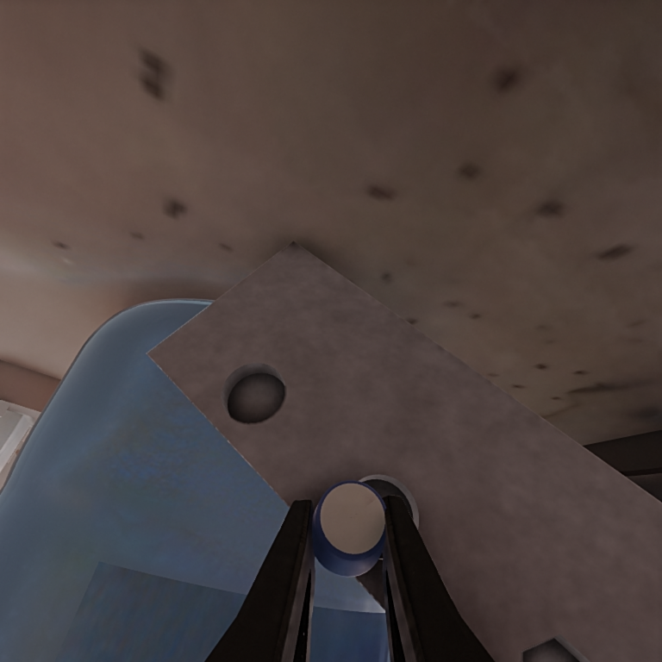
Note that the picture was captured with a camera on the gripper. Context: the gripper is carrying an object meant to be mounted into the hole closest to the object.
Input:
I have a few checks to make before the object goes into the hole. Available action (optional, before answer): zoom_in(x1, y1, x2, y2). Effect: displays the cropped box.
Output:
zoom_in(220, 442, 440, 662)
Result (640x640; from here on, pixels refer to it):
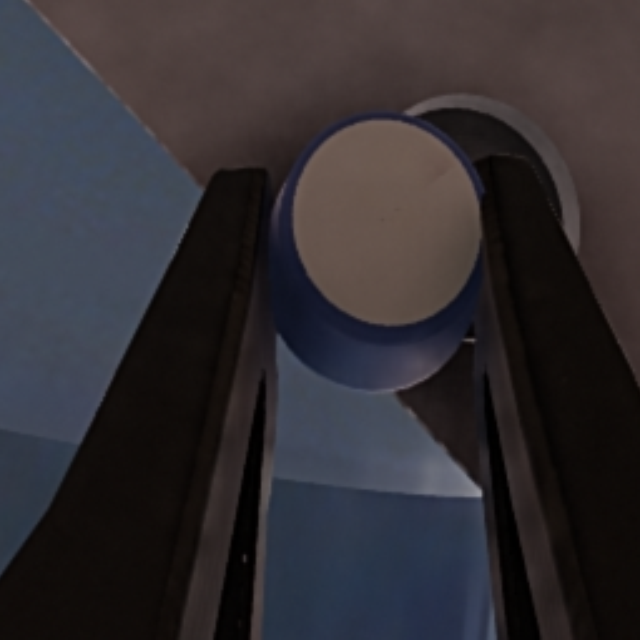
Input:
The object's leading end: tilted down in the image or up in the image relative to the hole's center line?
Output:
Down
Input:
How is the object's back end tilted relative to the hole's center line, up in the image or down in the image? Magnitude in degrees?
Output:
Up, 10°
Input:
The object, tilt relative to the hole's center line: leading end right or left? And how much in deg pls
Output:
Left, 4°
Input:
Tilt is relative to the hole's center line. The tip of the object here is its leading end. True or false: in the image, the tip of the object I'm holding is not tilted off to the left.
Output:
False
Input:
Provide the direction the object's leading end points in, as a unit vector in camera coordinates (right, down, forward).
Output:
[-0.05, 0.65, 0.76]
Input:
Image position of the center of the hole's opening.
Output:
(468, 211)
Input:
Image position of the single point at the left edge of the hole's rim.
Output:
(357, 211)
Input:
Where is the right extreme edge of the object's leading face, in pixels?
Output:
(479, 264)
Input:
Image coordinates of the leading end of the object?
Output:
(370, 263)
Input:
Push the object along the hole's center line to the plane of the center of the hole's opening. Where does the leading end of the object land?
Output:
(365, 269)
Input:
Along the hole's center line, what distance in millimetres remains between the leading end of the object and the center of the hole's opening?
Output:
Can't tell exactly from nearly end-on: about 10 to 24 mm. A side view would settle it.
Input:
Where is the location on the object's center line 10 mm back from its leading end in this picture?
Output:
(380, 234)
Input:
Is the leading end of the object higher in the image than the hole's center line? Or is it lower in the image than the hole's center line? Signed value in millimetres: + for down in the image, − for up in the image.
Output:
+5.4
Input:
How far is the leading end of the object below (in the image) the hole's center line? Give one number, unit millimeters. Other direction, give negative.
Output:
+5.4
